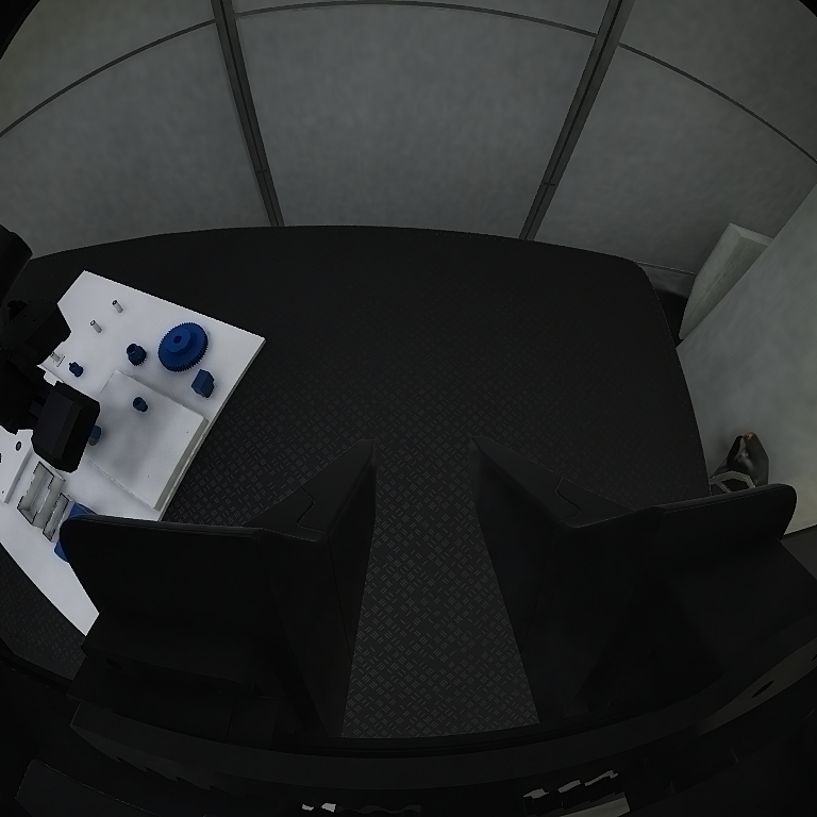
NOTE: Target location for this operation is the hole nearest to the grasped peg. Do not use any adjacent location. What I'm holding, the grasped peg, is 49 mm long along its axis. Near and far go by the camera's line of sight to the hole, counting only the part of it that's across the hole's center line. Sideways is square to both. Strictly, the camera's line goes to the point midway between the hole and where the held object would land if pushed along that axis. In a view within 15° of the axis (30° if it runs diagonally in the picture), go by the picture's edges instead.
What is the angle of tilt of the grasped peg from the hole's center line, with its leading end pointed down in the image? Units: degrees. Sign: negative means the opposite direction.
-8
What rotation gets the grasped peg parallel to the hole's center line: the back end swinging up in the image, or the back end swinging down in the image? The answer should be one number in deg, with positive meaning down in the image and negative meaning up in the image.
-8
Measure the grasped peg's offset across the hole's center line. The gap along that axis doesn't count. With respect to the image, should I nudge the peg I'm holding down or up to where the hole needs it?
down
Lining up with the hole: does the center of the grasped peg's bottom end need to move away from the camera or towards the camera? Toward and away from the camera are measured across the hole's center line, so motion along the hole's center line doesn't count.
Away
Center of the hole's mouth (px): (93, 438)
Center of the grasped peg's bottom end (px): (96, 433)
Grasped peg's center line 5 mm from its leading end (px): (93, 431)
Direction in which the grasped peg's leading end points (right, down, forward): [-0.01, 0.29, 0.96]
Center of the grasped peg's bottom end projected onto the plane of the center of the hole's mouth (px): (98, 434)
